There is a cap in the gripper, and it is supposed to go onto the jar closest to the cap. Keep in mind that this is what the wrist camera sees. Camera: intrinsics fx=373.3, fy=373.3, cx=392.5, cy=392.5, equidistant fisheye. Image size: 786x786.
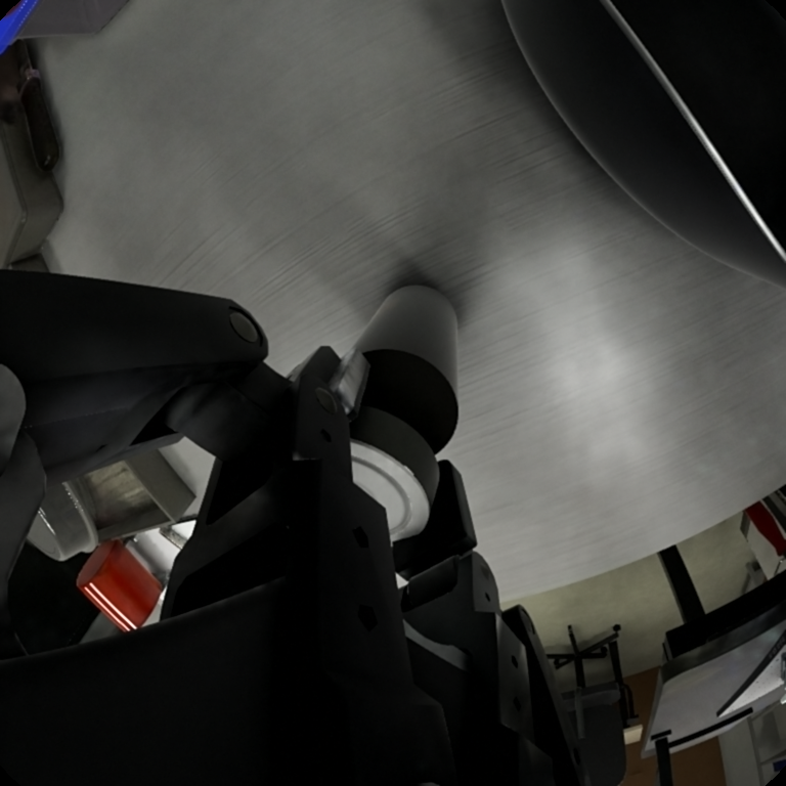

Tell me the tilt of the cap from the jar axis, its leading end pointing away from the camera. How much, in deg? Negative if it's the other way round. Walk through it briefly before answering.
If it were straight, the cap would be seen about 41° from end-on
It's seen about 49° from end-on
Its tail end leans 49 - 41 = 8° away from the camera, so its leading end points toward the camera
Answer: -8
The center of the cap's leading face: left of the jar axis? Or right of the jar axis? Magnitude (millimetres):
Left, 1.7 mm
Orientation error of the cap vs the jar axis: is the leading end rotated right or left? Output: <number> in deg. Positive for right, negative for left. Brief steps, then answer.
Leading end at [366, 464]
10 mm back along its center line: [353, 490]
If it were straight, that would be at [358, 488]
The difference has a component of 3.4 px left
At about 3.91 px/mm, that's 3.4 / 3.91 = 0.9 mm
Its tail end leans asin(0.9 / 10) = 5° that way, so its leading end points right
Answer: 5
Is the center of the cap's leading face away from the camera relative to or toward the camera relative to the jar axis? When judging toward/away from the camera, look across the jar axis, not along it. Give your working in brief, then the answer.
Leading end at [366, 464], jar at [389, 413]
Gap along the axis ≈ 15.0 mm
Pushed straight on, it lands at [376, 434]
Its miss has a component of 24.1 px away from the camera
Scale that way ≈ 2.75 px/mm
Offset = 24.1 / 2.75 = 8.8 mm
Answer: Away
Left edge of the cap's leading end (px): [299, 436]
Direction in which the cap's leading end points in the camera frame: [0.27, -0.55, 0.79]
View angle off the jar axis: 32°
